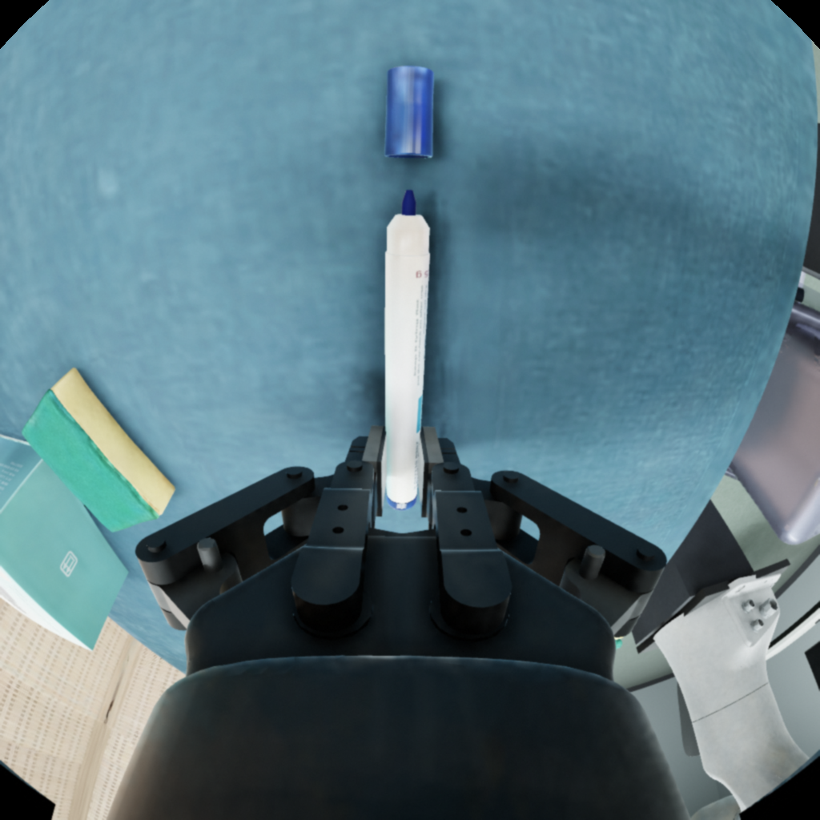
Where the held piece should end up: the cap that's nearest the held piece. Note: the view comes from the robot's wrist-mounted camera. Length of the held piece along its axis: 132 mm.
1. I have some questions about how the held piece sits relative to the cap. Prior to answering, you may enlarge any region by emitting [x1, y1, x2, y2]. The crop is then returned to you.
[330, 120, 510, 300]
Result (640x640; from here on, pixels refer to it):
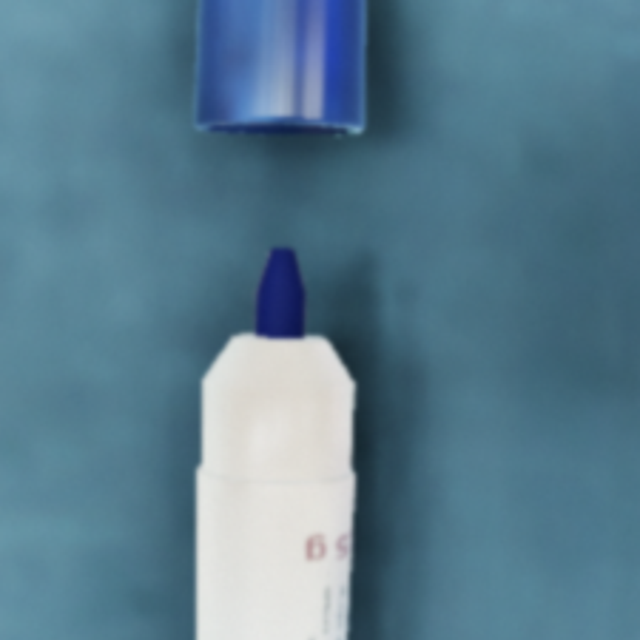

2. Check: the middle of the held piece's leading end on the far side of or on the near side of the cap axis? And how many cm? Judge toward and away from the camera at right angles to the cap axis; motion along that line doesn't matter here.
Can't tell exactly from this view: probably between 1.9 cm to the near side and 0.4 cm to the near side. I'd look again from closer, or from another side.

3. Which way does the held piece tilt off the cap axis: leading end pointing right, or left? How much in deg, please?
right, 1°
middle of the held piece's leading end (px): (282, 248)
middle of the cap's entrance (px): (279, 129)
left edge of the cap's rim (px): (201, 128)
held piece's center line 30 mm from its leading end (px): (273, 573)
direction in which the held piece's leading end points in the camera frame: [0.03, -0.83, -0.56]
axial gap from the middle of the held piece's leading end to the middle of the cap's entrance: 1.1 cm
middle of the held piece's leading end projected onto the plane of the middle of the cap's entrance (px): (285, 123)
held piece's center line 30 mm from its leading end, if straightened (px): (276, 573)
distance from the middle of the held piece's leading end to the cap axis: 0.7 cm
